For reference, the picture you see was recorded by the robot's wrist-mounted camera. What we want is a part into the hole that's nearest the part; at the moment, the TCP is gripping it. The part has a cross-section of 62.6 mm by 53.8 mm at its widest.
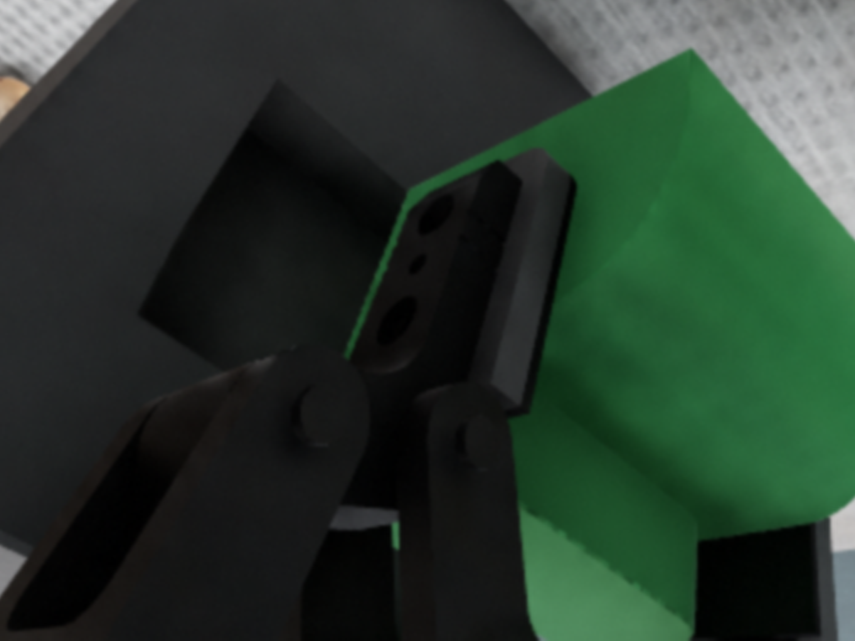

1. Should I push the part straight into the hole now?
Not yet. Move the part 30 mm toward the top of the picture and 5 mm toward the viewer. Then slide it straight in.
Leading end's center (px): [484, 411]
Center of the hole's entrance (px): [343, 278]
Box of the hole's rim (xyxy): [130, 77, 482, 498]
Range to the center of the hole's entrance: 17.3 cm
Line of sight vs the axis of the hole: 42 degrees
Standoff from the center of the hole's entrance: 21 mm
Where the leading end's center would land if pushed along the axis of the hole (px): [403, 432]
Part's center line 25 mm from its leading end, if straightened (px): [598, 380]
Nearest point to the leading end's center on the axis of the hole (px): [417, 246]
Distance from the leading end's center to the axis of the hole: 31 mm
